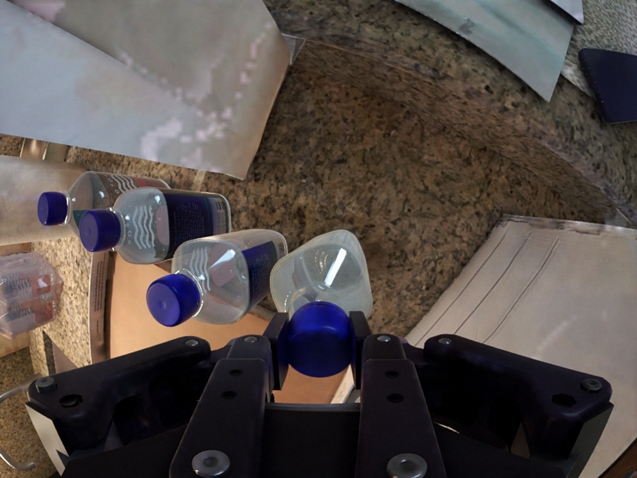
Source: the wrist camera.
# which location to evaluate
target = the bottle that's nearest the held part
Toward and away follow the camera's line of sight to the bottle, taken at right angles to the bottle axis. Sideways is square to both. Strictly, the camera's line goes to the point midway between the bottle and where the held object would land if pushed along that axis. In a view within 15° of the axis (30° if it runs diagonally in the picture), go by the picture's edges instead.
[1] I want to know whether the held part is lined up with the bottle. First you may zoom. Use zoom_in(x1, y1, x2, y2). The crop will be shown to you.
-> zoom_in(250, 270, 380, 400)
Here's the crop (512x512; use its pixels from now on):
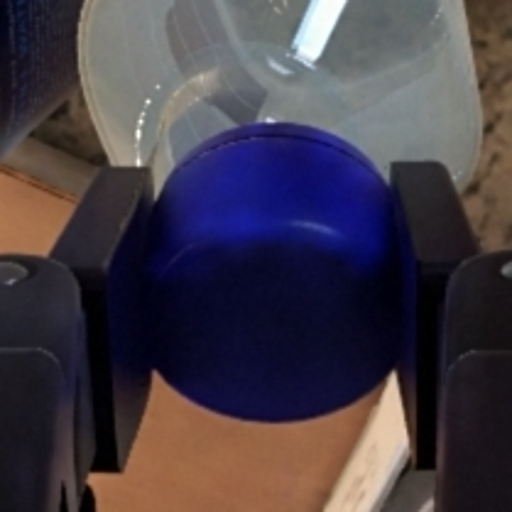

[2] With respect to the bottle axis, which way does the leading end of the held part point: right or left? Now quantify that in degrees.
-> Left, 10 deg

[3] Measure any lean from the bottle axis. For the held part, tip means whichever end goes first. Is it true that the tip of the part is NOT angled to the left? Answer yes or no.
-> no

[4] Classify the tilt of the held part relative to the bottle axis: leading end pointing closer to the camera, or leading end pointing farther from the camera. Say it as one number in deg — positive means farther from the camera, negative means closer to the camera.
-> -9

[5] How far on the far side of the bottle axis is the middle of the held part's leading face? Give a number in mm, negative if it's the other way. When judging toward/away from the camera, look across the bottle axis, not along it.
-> -3.1
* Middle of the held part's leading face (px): (275, 219)
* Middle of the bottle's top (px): (224, 205)
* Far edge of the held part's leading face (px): (236, 304)
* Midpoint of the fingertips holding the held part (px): (274, 247)
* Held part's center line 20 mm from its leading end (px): (273, 326)
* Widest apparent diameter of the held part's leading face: 238 px
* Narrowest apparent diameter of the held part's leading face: 191 px
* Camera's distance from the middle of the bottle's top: 13.9 cm
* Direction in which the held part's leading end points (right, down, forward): [0.02, -0.30, 0.95]
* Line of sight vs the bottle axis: 25 deg
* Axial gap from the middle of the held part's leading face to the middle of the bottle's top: 5.1 mm
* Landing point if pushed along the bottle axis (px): (281, 203)
